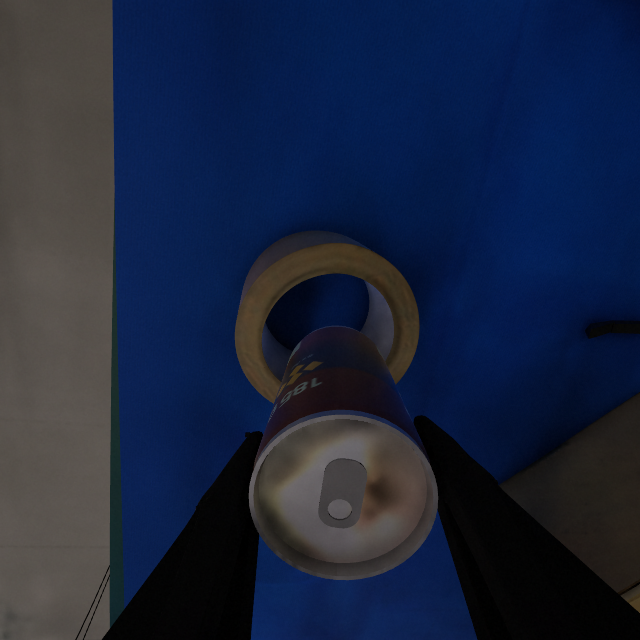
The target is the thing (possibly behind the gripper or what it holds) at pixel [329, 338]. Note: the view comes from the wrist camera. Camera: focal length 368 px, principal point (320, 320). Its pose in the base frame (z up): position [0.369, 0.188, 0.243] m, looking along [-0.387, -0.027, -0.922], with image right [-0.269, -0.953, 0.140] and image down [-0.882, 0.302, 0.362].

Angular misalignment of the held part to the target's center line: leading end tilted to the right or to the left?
Right

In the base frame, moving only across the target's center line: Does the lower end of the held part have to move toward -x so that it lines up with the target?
No

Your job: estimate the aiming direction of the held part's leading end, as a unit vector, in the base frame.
[-0.20, -0.11, -0.97]

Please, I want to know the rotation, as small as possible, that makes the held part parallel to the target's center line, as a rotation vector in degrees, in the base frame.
[7, -11, 0]

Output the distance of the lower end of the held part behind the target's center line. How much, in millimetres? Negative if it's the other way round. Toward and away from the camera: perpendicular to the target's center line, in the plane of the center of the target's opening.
12

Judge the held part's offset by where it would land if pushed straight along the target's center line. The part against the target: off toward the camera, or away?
away

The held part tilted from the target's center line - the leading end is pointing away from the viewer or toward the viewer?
Away

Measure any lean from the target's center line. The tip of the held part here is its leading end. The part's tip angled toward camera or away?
away

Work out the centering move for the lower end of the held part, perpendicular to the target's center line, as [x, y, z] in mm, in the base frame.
[11.8, -2.1, 0.0]
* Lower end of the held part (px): (336, 370)
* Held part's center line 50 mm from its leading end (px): (338, 412)
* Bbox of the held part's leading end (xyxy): [290, 325, 382, 412]
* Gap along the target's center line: 16 mm
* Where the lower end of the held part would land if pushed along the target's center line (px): (331, 356)
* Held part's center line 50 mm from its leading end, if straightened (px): (357, 428)
